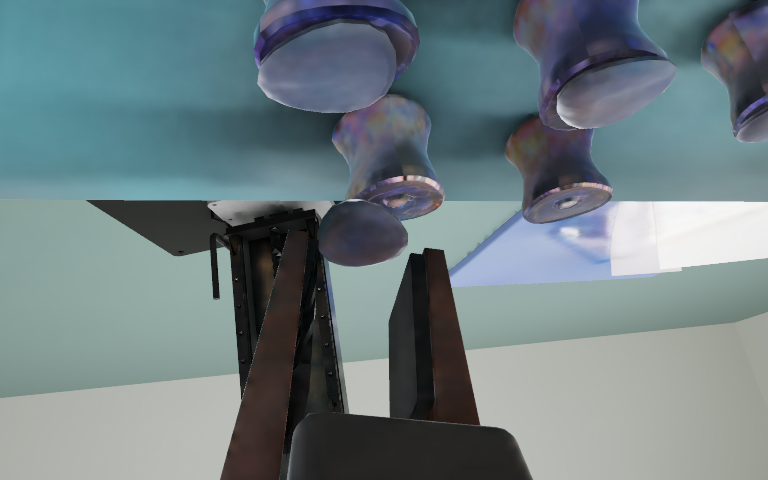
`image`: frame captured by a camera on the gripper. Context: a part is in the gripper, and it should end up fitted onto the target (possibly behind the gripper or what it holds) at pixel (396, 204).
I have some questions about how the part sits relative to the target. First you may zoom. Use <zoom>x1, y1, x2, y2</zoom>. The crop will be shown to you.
<zoom>220, 60, 550, 390</zoom>
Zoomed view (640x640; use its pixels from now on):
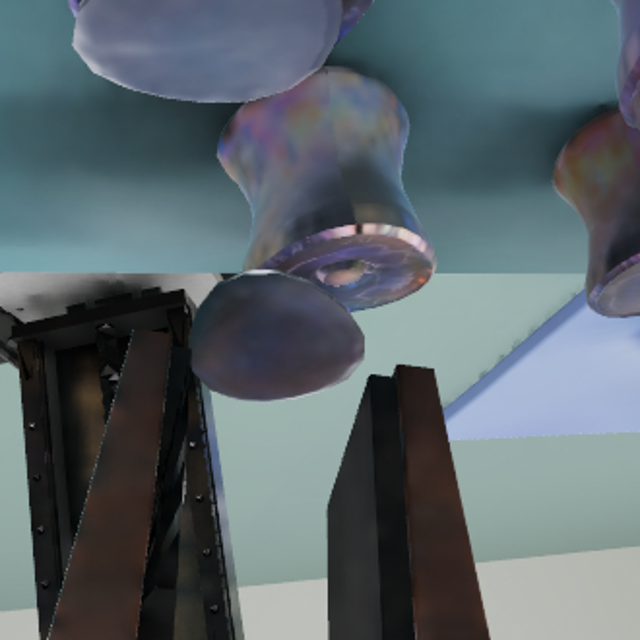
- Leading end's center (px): (273, 337)
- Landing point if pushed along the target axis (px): (265, 288)
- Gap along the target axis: 6.1 mm
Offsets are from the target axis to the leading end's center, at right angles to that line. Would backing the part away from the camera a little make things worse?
No
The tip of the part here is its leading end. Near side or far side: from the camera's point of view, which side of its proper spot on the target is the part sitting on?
Near side
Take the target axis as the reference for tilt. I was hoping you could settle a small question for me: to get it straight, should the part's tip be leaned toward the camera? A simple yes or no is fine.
Yes
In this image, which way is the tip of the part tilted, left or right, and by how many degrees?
Right, 6 degrees
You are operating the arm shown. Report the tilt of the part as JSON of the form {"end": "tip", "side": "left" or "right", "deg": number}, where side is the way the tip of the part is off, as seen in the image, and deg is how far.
{"end": "tip", "side": "right", "deg": 6}
